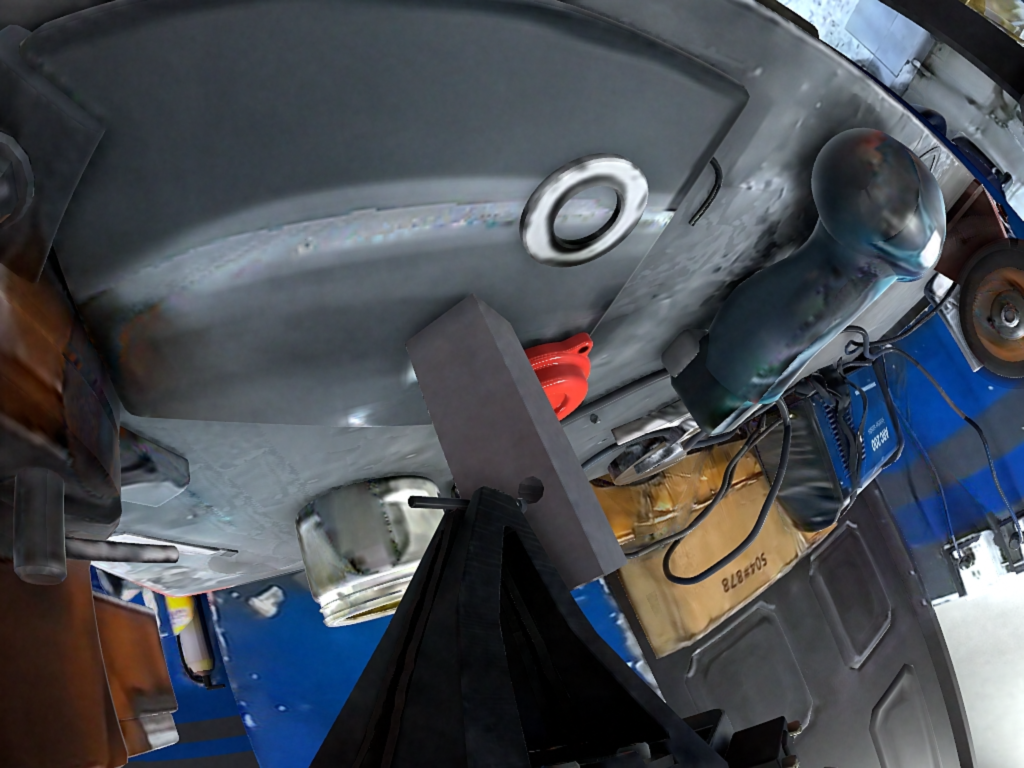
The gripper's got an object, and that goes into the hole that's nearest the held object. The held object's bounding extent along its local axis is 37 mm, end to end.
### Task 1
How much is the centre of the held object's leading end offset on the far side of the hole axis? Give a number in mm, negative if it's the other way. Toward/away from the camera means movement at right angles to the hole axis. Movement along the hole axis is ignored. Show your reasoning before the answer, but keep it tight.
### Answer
Leading end at (521, 506), hole at (530, 490)
Gap along the axis ≈ 2.4 mm
Pushed straight in, it lands at (525, 506)
Its miss has a component of 4.3 px away from the camera
Scale that way ≈ 3.44 px/mm
Offset = 4.3 / 3.44 = 1.2 mm
Final answer: 1.2
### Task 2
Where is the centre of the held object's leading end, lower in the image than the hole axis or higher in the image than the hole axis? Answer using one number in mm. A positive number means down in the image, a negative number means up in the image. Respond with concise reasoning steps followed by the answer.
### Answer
Leading end at (521, 506), hole at (530, 490)
Gap along the axis ≈ 2.4 mm
Pushed straight in, it lands at (525, 506)
Its miss has a component of 16.5 px down in the image
Scale that way ≈ 3.74 px/mm
Offset = 16.5 / 3.74 = 4.4 mm
Final answer: 4.4
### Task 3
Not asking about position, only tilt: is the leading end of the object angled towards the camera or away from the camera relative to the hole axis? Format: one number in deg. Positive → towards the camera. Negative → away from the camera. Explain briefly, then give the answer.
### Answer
If it were straight, the object would be seen about 25° from end-on
It's seen about 37° from end-on
Its rear end leans 37 - 25 = 12° away from the camera, so its leading end points towards the camera
Final answer: 12
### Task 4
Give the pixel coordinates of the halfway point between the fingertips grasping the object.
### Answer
(480, 506)
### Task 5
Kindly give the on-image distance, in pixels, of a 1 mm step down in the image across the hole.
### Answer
3.7
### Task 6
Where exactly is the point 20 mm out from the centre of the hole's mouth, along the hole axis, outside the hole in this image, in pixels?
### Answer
(495, 486)
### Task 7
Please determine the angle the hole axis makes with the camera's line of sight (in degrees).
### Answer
24°
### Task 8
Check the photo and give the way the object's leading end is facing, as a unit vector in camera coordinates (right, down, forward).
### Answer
[0.62, 0.22, 0.75]
